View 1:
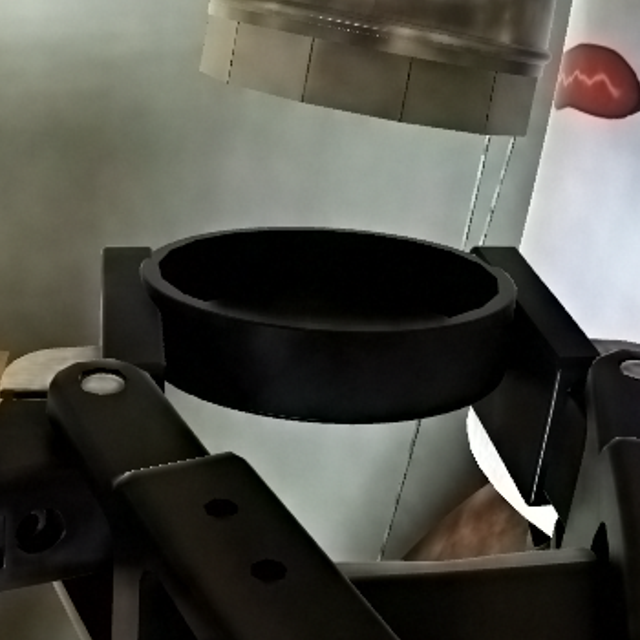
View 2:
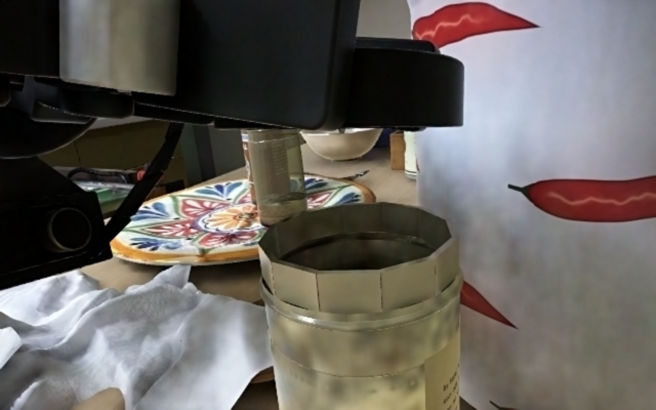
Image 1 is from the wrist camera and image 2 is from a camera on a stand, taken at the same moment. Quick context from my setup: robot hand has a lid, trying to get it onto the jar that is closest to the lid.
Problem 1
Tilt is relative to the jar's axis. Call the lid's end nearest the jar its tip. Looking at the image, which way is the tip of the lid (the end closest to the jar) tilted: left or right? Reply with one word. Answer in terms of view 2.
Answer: left
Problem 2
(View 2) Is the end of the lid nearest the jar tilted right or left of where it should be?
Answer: left
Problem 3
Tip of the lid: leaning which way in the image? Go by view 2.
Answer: Left
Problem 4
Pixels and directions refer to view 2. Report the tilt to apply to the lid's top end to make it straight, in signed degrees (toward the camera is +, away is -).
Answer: +7°
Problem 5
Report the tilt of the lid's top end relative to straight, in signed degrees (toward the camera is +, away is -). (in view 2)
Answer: -7°
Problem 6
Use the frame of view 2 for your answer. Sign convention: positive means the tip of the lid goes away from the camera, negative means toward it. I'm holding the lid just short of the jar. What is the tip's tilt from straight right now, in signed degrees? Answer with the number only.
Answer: -7
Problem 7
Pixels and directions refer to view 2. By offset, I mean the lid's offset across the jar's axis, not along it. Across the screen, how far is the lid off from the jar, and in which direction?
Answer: 2.4 mm to the left
